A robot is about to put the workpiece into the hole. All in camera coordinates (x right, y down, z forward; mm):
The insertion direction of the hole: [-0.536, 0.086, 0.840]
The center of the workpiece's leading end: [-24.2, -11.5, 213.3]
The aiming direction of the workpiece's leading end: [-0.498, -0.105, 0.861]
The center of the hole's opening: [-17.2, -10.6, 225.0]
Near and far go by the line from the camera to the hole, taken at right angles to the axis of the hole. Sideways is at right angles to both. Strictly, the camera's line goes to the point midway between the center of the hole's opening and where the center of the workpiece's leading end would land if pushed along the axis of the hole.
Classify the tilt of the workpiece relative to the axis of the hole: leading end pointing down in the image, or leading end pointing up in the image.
up
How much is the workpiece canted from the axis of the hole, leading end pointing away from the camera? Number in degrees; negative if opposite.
5
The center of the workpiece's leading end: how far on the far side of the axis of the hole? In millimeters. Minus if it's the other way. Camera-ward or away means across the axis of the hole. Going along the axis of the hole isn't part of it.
-11.7
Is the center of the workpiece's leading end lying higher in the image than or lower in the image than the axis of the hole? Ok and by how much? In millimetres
higher, 3.6 mm
